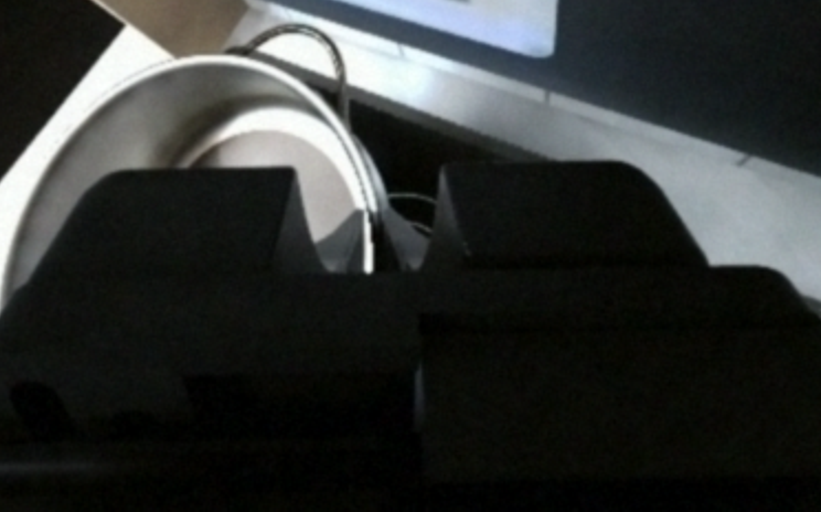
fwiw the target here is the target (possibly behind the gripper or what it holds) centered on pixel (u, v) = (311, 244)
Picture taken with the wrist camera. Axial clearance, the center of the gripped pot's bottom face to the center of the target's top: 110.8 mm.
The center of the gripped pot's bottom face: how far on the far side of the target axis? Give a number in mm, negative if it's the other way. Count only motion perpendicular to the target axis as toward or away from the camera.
-23.5
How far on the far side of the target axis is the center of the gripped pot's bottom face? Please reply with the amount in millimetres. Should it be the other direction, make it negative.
-23.5
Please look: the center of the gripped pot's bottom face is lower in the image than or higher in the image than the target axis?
Lower
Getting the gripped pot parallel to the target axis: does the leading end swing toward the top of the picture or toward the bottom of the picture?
Down
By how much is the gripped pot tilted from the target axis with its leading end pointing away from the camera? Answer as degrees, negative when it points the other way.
+7
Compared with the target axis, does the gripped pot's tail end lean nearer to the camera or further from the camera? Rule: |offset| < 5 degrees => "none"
Nearer
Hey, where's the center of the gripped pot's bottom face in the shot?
[253, 243]
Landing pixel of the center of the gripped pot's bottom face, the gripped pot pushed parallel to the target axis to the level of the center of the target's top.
[340, 278]
